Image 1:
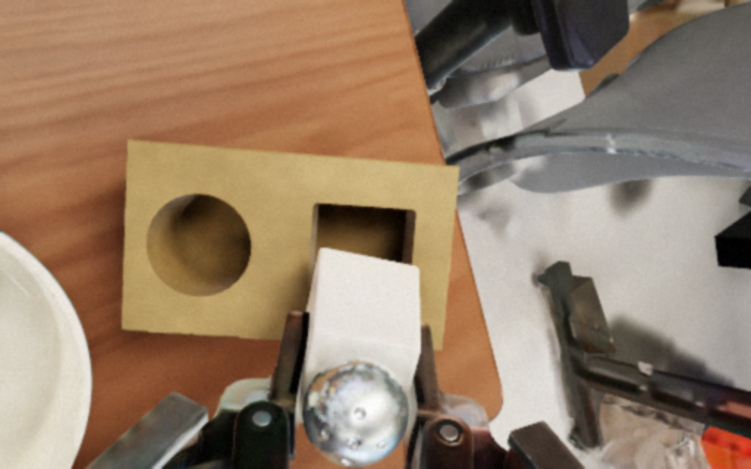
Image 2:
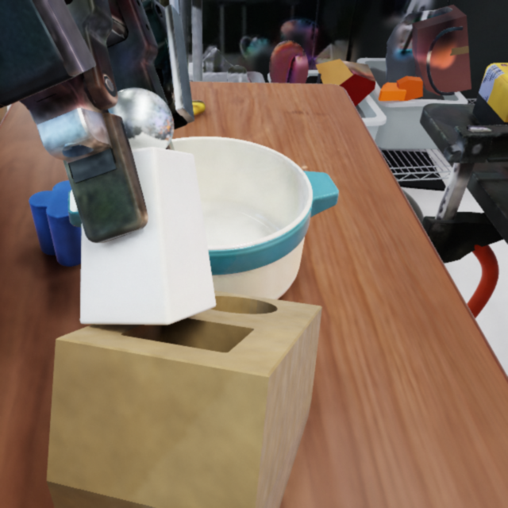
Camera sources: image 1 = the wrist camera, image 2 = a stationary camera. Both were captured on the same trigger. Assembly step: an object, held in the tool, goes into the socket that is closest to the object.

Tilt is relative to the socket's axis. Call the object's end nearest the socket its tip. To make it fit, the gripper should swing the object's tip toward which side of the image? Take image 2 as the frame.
Left

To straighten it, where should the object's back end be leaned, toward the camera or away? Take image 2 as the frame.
It should be leaned toward the camera.

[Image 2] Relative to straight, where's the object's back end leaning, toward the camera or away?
It's leaning away from the camera.

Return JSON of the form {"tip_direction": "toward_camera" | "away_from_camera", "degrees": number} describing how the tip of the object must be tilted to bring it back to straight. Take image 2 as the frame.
{"tip_direction": "away_from_camera", "degrees": 4}

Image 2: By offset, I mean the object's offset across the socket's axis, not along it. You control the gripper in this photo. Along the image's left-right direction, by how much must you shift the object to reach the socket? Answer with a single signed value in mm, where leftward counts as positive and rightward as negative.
-14.6 mm

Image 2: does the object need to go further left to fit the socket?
no

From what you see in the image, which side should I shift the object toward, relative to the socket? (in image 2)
The right

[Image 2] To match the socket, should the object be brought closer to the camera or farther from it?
Closer

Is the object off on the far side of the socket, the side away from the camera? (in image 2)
Yes
